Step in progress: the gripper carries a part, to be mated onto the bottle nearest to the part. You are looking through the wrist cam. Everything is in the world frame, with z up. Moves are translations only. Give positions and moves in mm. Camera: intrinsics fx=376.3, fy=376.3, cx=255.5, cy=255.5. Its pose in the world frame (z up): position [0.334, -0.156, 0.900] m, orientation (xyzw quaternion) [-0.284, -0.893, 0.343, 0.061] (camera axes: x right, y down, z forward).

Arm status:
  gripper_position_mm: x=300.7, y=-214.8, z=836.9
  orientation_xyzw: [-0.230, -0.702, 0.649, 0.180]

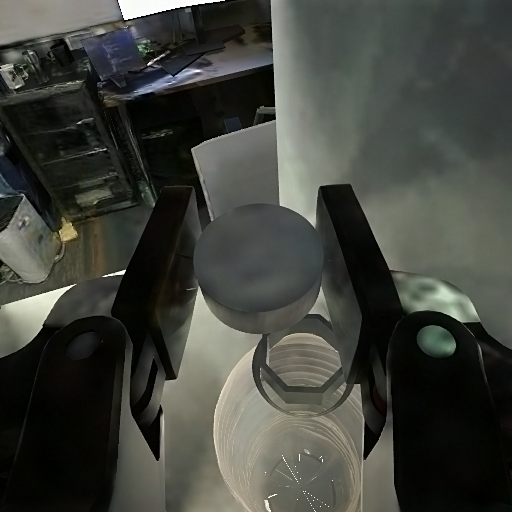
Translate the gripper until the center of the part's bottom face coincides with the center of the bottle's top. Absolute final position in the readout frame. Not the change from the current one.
x=298.8, y=-200.9, z=820.4
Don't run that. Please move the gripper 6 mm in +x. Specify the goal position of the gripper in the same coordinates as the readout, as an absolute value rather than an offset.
x=306.7, y=-214.8, z=836.9
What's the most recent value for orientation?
[-0.230, -0.702, 0.649, 0.180]
